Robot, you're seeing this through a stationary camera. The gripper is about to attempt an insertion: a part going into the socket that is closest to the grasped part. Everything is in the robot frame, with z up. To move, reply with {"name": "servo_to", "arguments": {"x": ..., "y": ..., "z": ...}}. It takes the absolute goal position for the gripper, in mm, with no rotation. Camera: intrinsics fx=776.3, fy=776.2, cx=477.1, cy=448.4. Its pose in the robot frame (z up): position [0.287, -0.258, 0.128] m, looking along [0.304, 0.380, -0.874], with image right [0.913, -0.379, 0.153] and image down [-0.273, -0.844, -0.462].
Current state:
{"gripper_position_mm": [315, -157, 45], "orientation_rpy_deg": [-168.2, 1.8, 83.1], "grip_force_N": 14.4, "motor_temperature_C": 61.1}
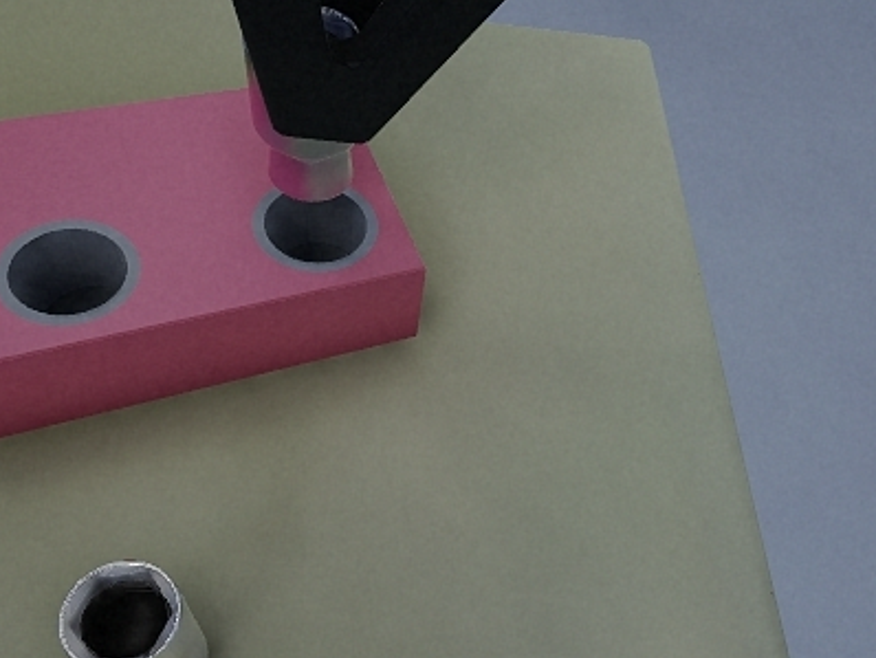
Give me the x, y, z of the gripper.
[315, -157, 45]
